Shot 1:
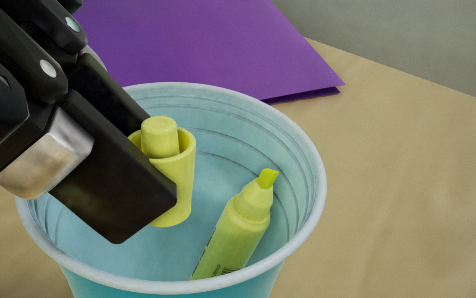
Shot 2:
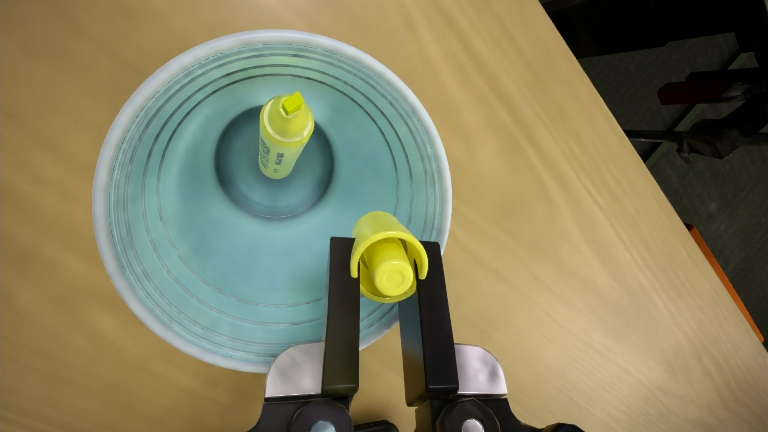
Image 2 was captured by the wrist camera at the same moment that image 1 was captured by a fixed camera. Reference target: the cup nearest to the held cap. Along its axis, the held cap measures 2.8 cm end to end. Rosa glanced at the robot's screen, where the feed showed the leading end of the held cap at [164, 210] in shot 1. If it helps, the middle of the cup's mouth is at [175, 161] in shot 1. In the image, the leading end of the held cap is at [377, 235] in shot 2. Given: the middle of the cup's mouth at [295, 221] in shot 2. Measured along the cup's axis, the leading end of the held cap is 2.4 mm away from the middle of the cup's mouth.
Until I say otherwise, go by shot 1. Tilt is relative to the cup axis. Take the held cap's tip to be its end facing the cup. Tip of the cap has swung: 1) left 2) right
2
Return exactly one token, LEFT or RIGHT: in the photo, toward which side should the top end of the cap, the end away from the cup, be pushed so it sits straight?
RIGHT
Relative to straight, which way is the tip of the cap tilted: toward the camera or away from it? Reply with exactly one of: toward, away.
toward
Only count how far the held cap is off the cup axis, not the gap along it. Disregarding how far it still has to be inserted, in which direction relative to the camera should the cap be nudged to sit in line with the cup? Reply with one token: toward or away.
away
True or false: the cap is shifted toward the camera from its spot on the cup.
True
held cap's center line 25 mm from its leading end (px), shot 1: [159, 133]
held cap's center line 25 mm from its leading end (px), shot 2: [391, 273]
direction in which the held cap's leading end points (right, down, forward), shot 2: [-0.15, -0.30, 0.94]
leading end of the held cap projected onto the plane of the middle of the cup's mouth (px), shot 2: [375, 233]
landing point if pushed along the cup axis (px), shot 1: [165, 215]
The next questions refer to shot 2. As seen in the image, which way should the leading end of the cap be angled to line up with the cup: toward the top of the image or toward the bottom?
bottom
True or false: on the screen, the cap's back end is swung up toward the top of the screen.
False
